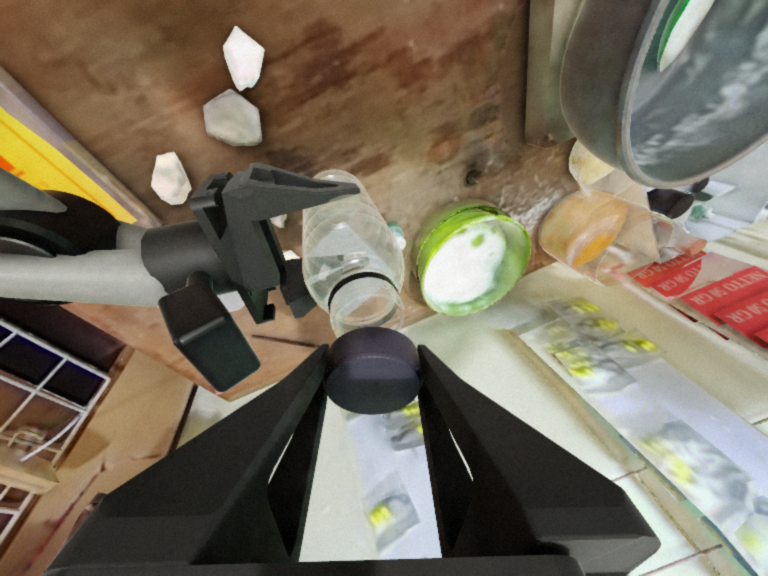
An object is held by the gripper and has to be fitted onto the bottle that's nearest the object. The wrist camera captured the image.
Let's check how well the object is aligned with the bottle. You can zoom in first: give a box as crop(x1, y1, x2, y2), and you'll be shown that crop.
crop(300, 260, 440, 400)
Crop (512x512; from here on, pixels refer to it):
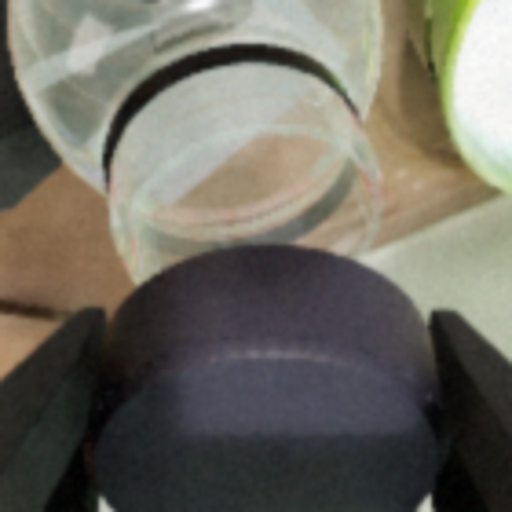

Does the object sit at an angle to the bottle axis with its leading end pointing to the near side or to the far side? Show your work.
If it were straight, the object would be seen about 54° from end-on
It's seen about 50° from end-on
Its rear end leans 54 - 50 = 4° to the near side, so its leading end points to the far side
Answer: Far side

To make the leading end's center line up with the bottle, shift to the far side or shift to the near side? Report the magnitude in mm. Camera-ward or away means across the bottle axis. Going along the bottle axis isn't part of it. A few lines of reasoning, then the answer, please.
Leading end at (267, 365), bottle at (255, 229)
Gap along the axis ≈ 22.6 mm
Pushed straight on, it lands at (234, 231)
Its miss has a component of 4.5 px to the near side
Scale that way ≈ 5.17 px/mm
Offset = 4.5 / 5.17 = 0.9 mm
Answer: Far side, 0.9 mm

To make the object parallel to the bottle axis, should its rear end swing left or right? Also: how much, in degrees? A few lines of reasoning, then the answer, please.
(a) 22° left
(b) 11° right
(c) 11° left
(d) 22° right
Leading end at (267, 365)
10 mm back along its center line: (267, 439)
If it were straight, that would be at (286, 440)
The difference has a component of 17.8 px left
At about 9.3 px/mm, that's 17.8 / 9.3 = 1.9 mm
Its rear end leans asin(1.9 / 10) = 11° that way, so its leading end points right
Answer: b

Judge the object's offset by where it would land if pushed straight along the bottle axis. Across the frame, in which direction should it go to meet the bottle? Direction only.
right

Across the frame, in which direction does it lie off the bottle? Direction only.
left

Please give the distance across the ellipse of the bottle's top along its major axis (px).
268 px

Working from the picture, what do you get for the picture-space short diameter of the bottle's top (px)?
187 px

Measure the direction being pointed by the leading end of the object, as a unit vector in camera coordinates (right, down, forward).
[-0.03, -0.57, 0.82]

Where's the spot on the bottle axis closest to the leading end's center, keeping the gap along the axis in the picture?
(292, 363)
